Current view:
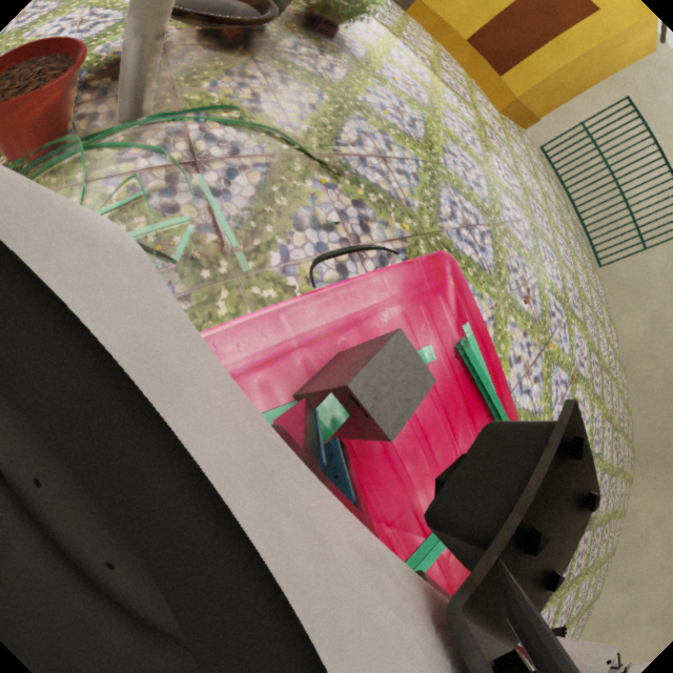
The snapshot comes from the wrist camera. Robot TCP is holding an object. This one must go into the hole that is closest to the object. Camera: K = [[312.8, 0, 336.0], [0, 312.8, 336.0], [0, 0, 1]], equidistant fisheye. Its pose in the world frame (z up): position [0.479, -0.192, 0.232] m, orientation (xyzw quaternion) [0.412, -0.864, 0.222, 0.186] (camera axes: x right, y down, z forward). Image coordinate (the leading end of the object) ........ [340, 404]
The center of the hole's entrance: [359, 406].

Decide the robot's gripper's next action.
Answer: Tilt the object's tail end 4 degrees away from the camera, pivoting on its leading end. Shift the object 7.8 mm right and 2.5 mm away from the camera. Then guide it straight in.
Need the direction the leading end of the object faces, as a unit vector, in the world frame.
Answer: [-0.01, -1.00, -0.07]
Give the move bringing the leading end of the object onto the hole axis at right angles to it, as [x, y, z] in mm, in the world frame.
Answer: [-8.1, 0.0, 0.6]
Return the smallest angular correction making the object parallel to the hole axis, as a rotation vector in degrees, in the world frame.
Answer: [-4, 0, 0]
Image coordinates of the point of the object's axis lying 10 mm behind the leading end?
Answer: [328, 417]
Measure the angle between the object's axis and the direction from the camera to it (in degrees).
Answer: 62
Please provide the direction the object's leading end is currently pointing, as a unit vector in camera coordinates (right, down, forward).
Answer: [0.59, -0.54, 0.60]
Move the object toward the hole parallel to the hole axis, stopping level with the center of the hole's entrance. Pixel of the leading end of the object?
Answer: [349, 394]
